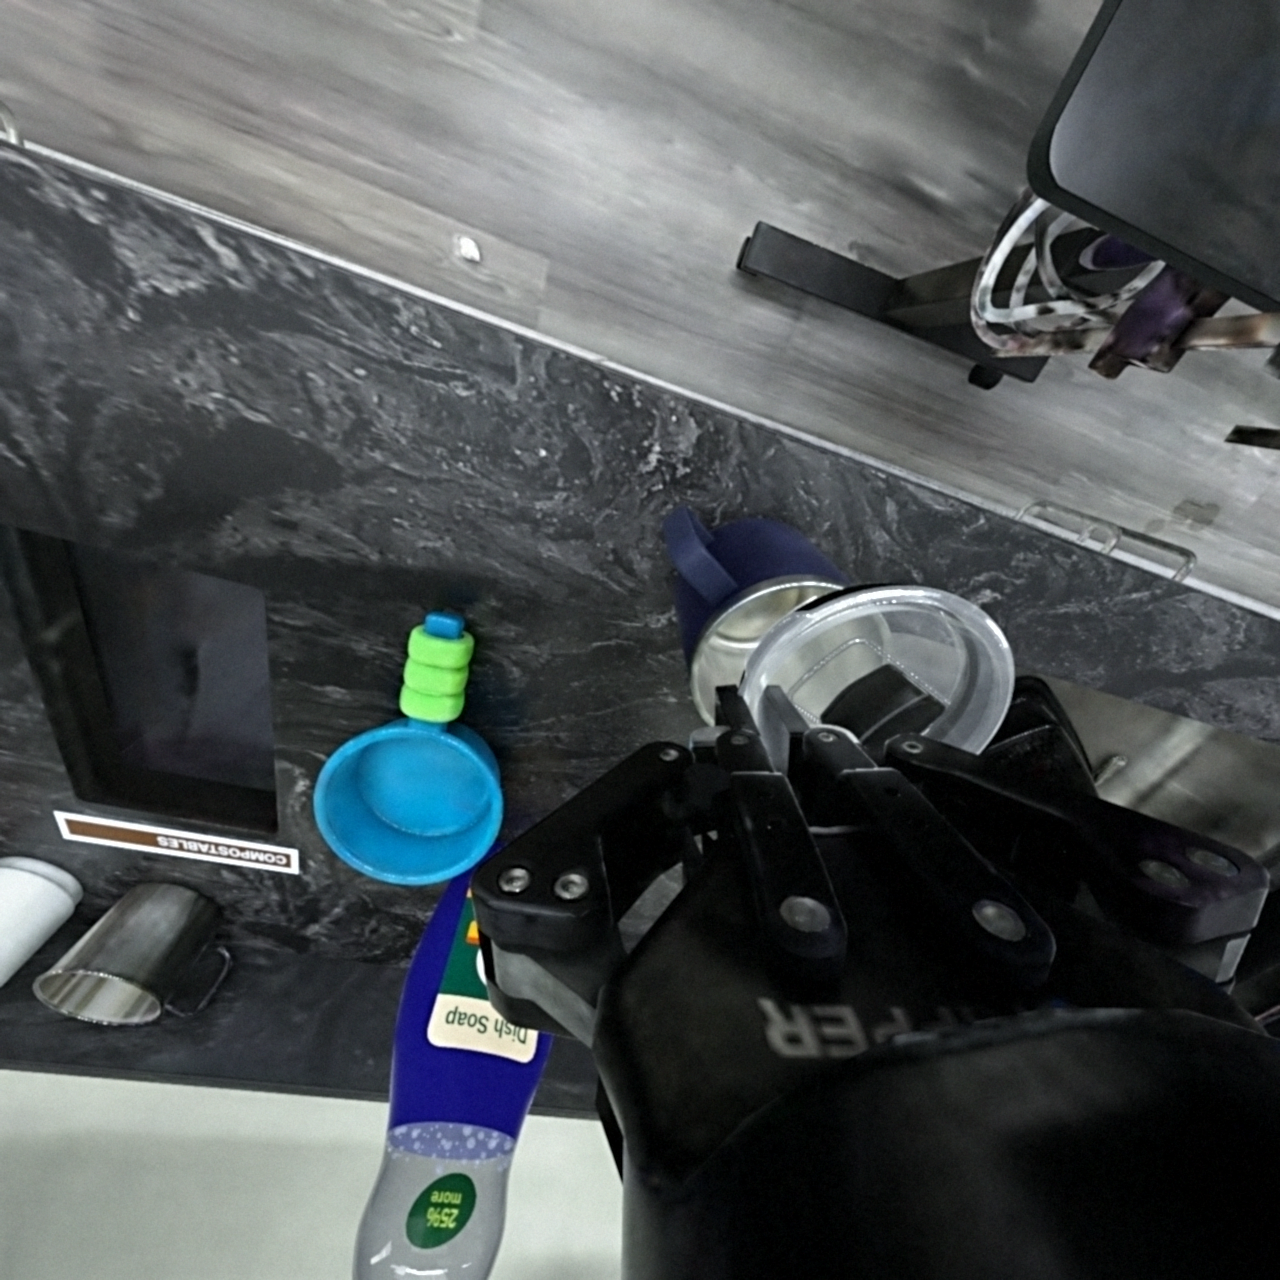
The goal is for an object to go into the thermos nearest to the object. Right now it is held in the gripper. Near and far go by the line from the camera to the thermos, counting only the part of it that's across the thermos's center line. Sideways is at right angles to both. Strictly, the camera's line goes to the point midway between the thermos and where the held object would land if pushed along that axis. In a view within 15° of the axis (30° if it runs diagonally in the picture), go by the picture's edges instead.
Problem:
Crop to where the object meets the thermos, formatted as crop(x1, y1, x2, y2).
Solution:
crop(580, 400, 1090, 910)
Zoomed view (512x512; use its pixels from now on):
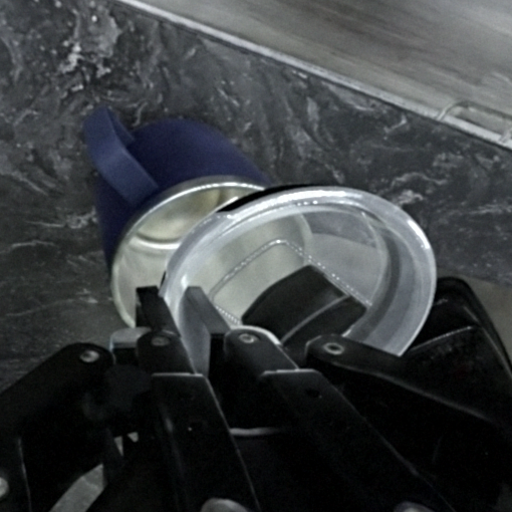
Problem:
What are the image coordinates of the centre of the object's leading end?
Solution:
[268, 283]
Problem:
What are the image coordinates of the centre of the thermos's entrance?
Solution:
[212, 276]
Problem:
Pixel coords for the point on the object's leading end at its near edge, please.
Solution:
[221, 200]
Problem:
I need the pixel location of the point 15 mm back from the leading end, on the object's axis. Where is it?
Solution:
[285, 307]
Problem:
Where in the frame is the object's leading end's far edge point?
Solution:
[307, 351]
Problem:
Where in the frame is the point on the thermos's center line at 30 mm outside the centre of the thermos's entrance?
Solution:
[234, 319]
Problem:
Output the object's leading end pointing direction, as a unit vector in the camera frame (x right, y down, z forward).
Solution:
[-0.01, -0.47, 0.88]
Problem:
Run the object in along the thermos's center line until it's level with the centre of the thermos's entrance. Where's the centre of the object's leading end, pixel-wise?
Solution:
[237, 238]
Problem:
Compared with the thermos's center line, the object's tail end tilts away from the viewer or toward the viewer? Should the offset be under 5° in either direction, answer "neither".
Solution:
neither
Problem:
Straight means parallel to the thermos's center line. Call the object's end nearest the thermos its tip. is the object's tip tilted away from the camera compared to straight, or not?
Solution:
yes
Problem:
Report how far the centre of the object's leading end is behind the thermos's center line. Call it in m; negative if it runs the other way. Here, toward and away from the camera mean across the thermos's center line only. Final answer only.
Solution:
-0.0115
